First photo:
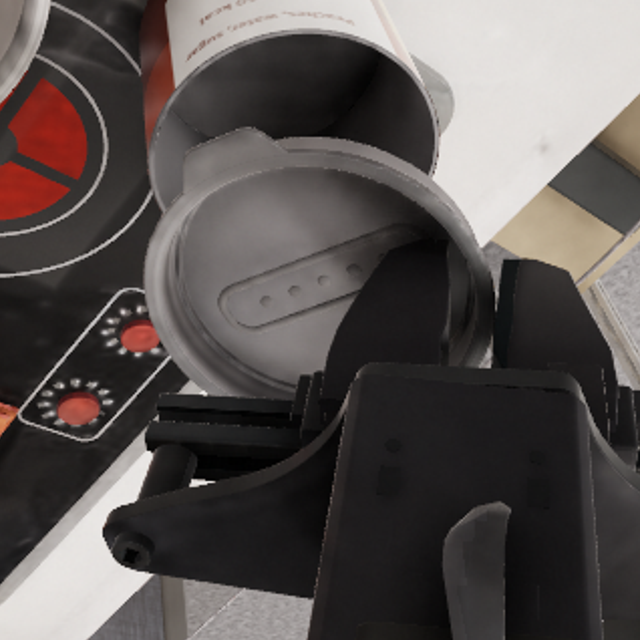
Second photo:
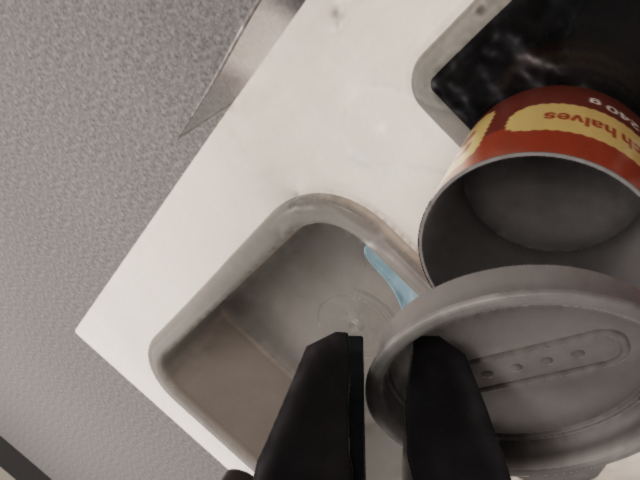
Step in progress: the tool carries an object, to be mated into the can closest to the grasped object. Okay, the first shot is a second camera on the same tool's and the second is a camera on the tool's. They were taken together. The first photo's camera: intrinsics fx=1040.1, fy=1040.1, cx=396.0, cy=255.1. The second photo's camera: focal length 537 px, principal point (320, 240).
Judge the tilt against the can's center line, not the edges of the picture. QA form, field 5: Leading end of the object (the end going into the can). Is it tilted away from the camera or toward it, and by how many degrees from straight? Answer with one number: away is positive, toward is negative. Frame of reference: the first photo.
10°
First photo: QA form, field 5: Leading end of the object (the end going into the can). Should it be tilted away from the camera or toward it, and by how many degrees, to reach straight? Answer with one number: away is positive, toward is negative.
-10°
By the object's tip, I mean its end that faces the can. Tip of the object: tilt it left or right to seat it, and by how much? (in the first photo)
Left by 17°
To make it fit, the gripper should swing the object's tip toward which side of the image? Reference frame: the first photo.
Left
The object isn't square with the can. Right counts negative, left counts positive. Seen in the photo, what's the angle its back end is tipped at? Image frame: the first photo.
17°
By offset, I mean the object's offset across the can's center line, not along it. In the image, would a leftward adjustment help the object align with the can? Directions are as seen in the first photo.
No
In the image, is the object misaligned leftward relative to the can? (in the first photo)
Yes
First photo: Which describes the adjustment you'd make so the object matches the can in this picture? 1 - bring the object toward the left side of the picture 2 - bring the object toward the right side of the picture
2
